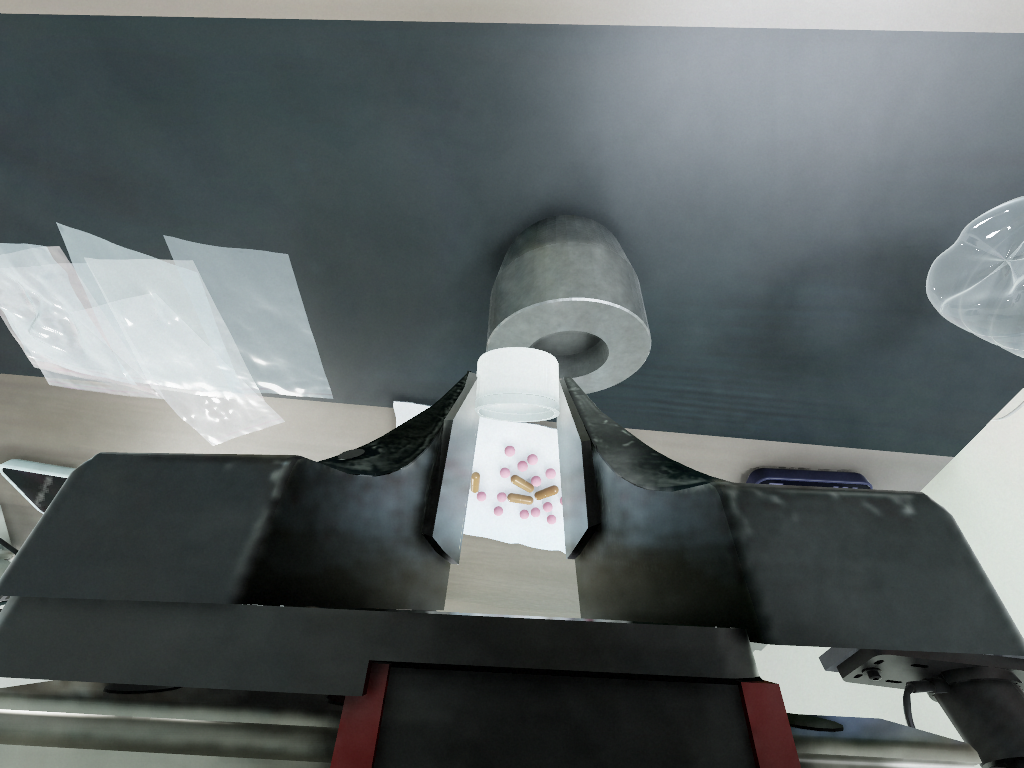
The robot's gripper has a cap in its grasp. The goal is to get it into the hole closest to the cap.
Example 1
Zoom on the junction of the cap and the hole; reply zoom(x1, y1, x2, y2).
zoom(350, 170, 690, 510)
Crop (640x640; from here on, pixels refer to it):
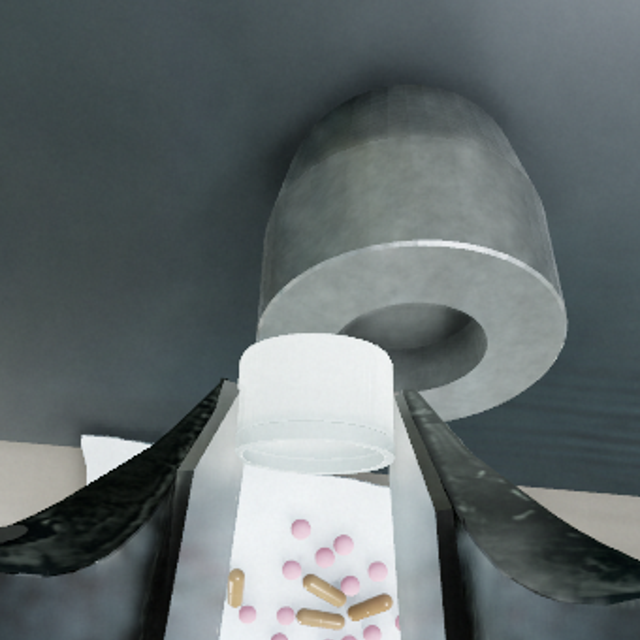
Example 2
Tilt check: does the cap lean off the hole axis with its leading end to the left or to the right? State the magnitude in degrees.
Right, 2°
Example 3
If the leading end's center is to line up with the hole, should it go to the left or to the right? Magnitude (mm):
Right, 19 mm
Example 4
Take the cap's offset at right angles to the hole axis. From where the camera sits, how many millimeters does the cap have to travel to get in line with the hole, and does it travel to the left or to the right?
19 mm, to the right
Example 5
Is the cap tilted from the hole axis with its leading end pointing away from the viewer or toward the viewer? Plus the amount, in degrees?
Toward, 14°
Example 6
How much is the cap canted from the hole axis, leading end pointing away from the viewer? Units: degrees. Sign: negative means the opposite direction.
-14
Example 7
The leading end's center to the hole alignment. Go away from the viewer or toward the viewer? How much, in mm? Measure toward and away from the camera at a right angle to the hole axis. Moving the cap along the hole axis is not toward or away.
Away, 4 mm
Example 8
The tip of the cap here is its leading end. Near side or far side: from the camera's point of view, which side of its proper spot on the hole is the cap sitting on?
Near side
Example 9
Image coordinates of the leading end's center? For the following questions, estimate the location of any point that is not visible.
(316,359)
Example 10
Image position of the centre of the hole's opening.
(407,351)
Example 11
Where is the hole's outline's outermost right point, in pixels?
(486,350)
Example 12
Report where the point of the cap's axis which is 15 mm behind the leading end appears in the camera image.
(313,429)
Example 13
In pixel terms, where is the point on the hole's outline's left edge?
(330,353)
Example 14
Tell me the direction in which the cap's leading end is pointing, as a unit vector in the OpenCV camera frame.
[0.04, -0.95, 0.30]
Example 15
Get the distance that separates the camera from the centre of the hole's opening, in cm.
15.1 cm
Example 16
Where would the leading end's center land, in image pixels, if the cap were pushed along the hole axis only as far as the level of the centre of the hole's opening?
(316,343)
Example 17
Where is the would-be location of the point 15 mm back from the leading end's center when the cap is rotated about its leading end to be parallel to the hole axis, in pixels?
(314,422)
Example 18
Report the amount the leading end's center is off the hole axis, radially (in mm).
20 mm
